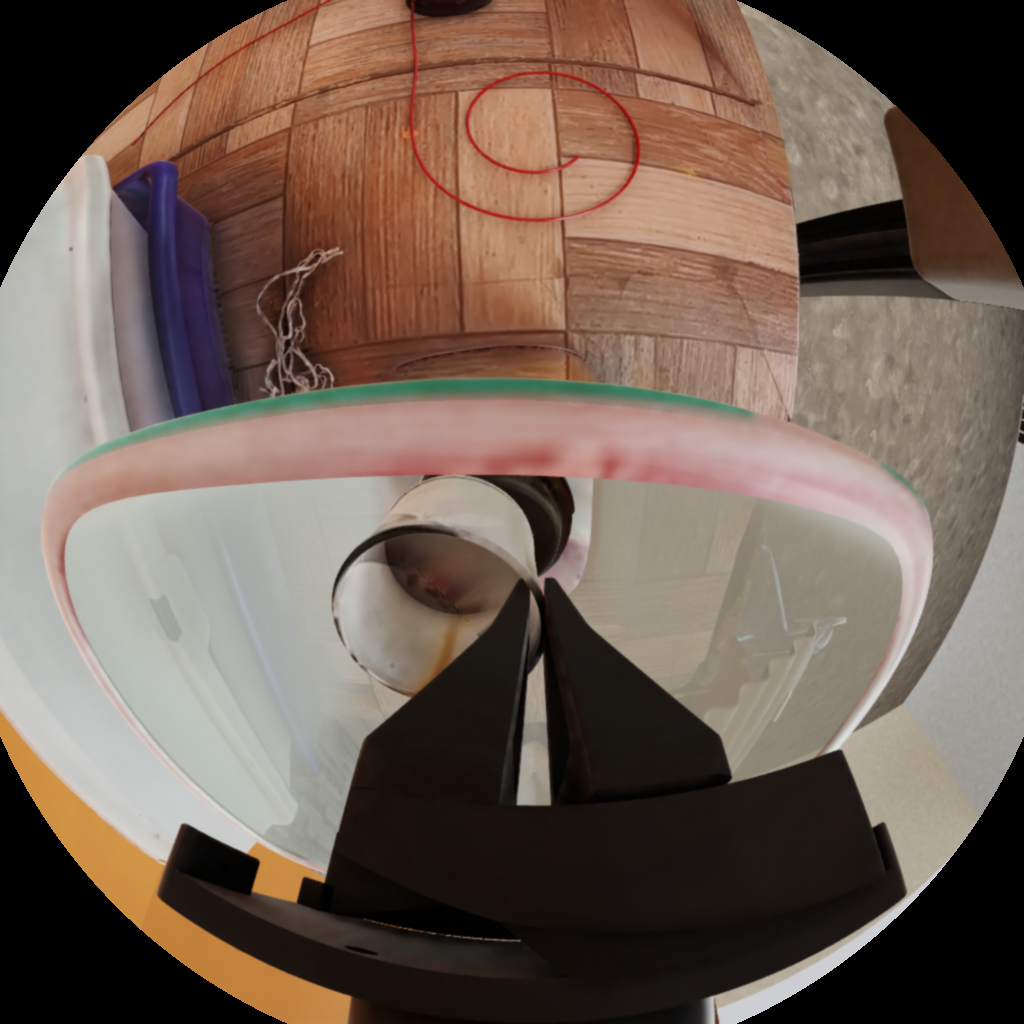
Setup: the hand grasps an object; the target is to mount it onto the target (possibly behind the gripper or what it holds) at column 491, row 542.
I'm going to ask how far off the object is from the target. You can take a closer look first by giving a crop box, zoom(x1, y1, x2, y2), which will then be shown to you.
zoom(300, 370, 590, 660)
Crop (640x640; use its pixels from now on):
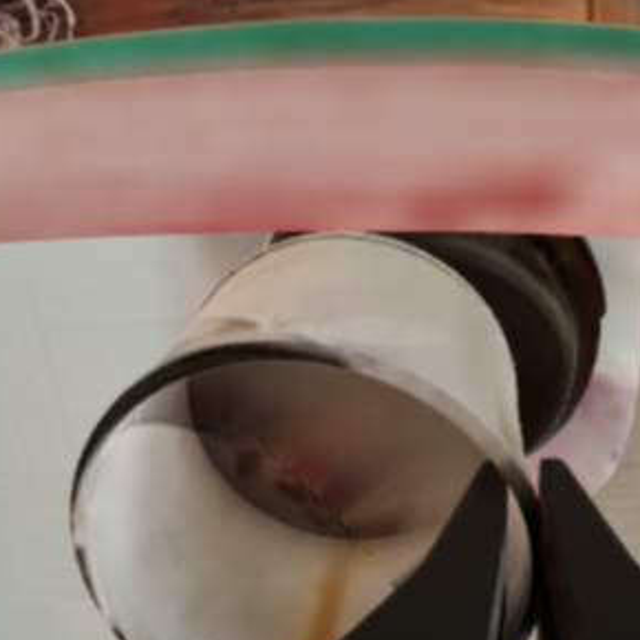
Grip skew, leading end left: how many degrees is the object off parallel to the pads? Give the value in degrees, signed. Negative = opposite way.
+3
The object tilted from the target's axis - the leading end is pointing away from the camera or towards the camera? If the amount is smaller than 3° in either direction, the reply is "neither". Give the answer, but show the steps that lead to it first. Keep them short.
Leading end at (346, 397)
50 mm back along its center line: (305, 552)
If it were straight, that would be at (310, 577)
The difference has a component of 23.3 px towards the camera
At about 5.42 px/mm, that's 23.3 / 5.42 = 4.3 mm
Its rear end leans asin(4.3 / 50) = 5° that way, so its leading end points away from the camera
Answer: Away
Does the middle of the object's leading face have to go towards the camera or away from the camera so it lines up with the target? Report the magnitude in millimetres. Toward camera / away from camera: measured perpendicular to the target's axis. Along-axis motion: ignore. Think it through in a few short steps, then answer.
Leading end at (346, 397), target at (423, 380)
Gap along the axis ≈ 20.7 mm
Pushed straight on, it lands at (357, 347)
Its miss has a component of 24.4 px towards the camera
Scale that way ≈ 4.22 px/mm
Offset = 24.4 / 4.22 = 5.8 mm
Answer: 5.8 mm away
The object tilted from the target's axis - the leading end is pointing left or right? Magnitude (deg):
1° right
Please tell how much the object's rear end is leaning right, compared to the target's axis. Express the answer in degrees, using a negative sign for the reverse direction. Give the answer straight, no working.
-1
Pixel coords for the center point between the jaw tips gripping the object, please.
(522, 492)
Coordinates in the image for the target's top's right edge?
(533, 395)
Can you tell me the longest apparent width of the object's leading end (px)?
334
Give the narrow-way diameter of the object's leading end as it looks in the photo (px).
301
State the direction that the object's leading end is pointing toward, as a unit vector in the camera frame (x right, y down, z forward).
[-0.02, -0.33, 0.94]
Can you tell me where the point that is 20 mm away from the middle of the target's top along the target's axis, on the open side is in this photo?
(420, 431)
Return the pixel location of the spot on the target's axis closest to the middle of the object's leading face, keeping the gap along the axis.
(420, 433)
